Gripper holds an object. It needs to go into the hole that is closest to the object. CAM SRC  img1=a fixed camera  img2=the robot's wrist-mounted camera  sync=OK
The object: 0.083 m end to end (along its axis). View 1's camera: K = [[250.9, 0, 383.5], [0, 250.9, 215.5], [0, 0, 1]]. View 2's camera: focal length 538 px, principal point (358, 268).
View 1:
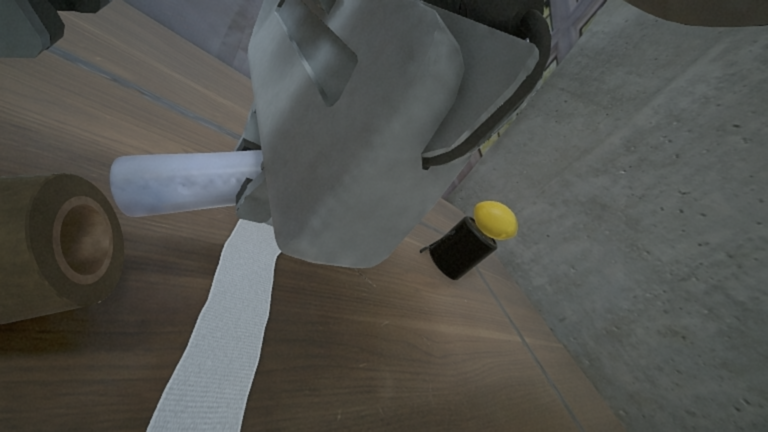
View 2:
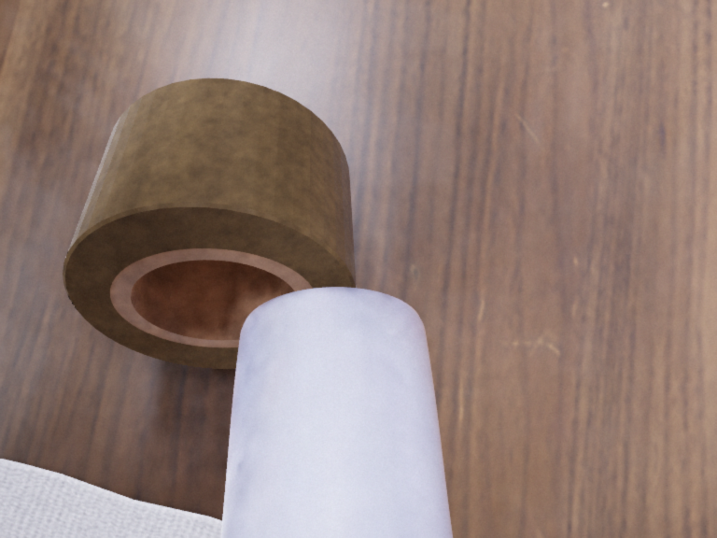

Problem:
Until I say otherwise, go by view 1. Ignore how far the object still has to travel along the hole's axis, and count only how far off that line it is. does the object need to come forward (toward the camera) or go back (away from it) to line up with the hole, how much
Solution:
forward, 13.2 mm

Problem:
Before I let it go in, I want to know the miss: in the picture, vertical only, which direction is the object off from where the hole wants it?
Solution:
Up

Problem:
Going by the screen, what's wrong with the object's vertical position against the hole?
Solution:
It's high

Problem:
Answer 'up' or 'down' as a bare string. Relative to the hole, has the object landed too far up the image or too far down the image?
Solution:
up
